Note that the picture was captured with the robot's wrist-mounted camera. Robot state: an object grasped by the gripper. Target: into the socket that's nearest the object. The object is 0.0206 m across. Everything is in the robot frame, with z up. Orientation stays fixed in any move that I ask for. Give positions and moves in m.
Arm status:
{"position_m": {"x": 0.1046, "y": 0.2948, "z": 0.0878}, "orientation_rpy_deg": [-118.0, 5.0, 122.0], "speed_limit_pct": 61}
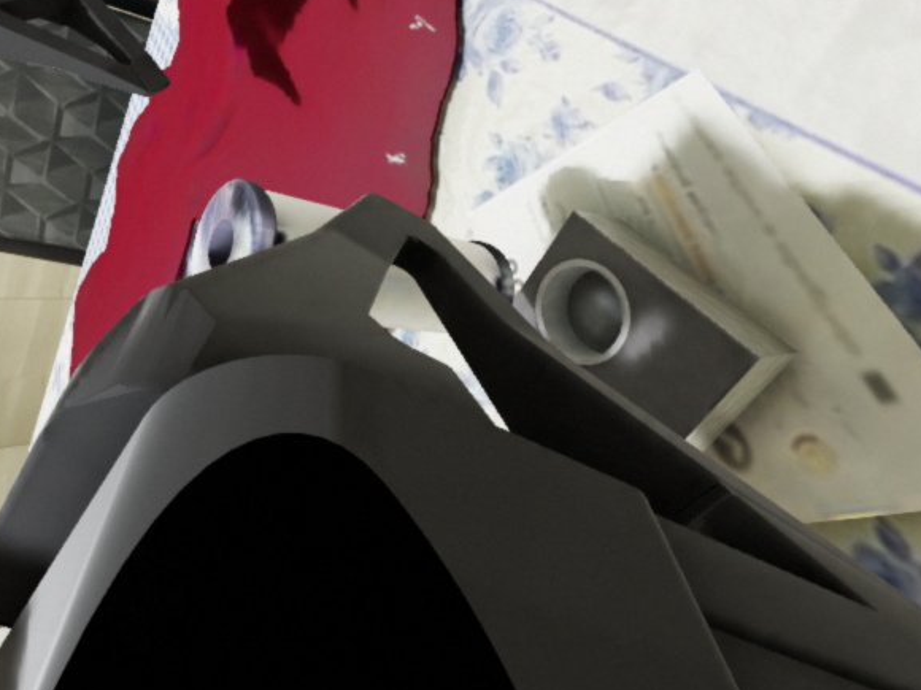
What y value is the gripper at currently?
0.2948 m

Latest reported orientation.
[-118.0, 5.0, 122.0]

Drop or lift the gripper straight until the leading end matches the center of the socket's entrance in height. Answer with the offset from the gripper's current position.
{"x": 0.0000, "y": 0.0000, "z": -0.0345}
